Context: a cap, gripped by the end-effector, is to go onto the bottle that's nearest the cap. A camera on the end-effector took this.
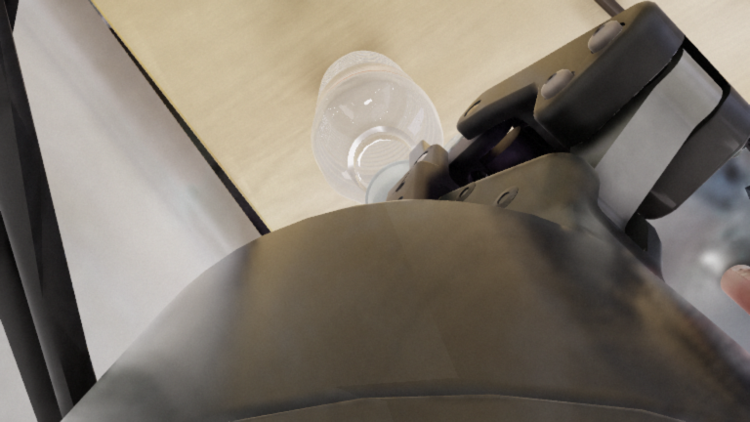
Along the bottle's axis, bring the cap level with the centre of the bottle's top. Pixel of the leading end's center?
x=395, y=168

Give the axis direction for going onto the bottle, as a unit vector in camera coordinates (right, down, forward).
[-0.07, -0.37, 0.93]

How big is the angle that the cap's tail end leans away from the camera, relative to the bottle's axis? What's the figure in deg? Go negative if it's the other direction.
+3.3

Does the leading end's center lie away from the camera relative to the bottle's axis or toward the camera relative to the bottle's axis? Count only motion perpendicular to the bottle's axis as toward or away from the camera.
away

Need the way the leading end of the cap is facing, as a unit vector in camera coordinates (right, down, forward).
[-0.09, -0.42, 0.90]

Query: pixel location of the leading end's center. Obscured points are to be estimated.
x=405, y=197

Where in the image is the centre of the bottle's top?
x=384, y=164
